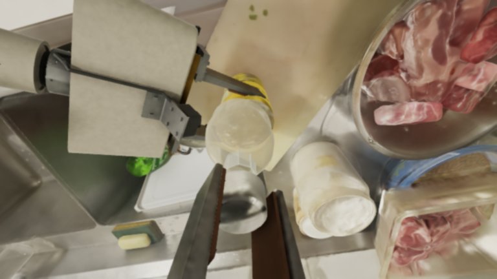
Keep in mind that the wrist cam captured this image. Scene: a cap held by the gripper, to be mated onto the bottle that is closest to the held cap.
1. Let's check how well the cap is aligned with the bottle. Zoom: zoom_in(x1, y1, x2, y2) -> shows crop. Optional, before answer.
zoom_in(180, 100, 310, 230)
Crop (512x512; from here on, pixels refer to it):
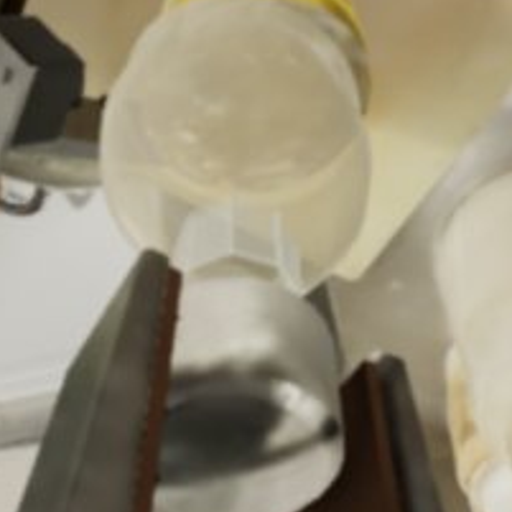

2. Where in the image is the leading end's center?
(234, 354)

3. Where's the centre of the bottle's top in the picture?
(234, 302)

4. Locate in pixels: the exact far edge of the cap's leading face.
(231, 422)

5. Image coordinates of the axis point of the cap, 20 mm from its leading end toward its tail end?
(230, 465)

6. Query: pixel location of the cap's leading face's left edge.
(134, 351)

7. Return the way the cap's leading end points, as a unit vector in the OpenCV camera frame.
[-0.01, -0.51, 0.86]

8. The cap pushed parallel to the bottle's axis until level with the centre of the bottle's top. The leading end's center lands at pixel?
(237, 263)

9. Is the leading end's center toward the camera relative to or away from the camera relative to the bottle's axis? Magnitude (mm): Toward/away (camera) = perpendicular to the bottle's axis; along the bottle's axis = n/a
Toward, 9.0 mm

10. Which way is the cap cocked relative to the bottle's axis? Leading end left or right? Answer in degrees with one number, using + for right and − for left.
0

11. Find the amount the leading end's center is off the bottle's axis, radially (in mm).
9.0 mm
